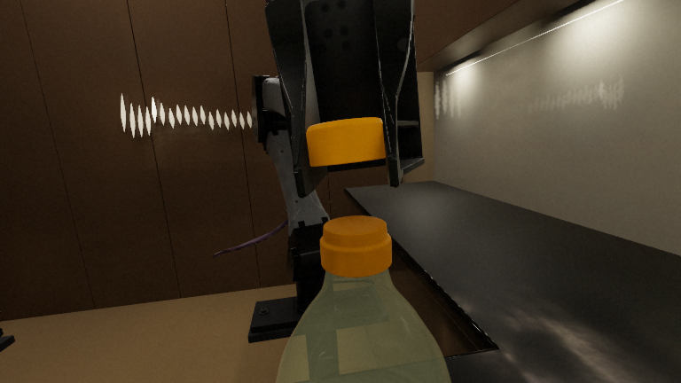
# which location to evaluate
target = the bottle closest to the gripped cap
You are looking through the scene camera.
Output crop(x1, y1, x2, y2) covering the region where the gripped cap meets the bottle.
crop(260, 110, 450, 300)
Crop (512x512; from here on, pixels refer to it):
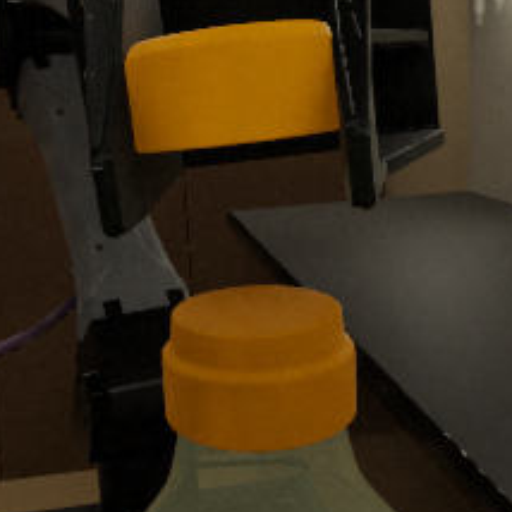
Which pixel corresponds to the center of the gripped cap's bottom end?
x=240, y=139
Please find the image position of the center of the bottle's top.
x=255, y=306
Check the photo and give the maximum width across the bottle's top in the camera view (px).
170
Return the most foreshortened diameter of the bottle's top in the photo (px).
51
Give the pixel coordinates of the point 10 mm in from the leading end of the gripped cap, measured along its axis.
x=232, y=75
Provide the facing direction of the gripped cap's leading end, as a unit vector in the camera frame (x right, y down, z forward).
[0.12, 0.98, 0.13]
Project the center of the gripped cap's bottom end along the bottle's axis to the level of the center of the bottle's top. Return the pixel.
x=249, y=301
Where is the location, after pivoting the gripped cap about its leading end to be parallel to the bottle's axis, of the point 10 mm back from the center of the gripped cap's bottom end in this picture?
x=236, y=75
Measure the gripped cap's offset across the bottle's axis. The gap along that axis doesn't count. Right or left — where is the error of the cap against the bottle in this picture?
Left
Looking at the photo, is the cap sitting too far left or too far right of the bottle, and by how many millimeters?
Too far left, 1 mm
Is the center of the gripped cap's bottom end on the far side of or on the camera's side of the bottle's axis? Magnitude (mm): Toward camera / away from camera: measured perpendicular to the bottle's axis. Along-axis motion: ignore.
3 mm to the far side
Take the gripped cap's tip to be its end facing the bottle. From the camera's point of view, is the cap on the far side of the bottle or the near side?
The far side
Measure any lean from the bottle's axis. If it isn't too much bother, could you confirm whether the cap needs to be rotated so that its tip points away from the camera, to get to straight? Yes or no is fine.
Yes
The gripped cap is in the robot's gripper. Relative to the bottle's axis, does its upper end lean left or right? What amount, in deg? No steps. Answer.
3° left
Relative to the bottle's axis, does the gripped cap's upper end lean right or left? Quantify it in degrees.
3° left
